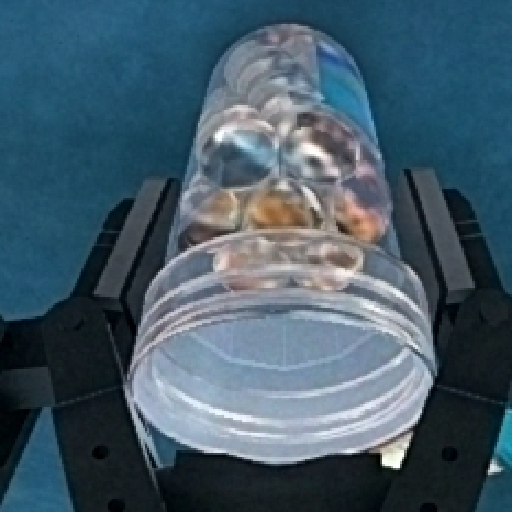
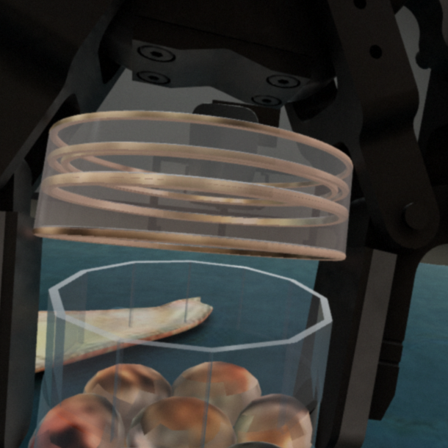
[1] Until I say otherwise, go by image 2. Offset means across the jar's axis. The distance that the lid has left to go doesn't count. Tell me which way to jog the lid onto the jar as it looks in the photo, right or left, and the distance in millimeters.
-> Right, 1 millimeter
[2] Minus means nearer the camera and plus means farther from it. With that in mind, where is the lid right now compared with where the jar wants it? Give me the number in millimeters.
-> +5 mm
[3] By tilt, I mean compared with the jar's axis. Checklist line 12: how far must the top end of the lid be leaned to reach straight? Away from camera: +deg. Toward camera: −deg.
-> -14.0°
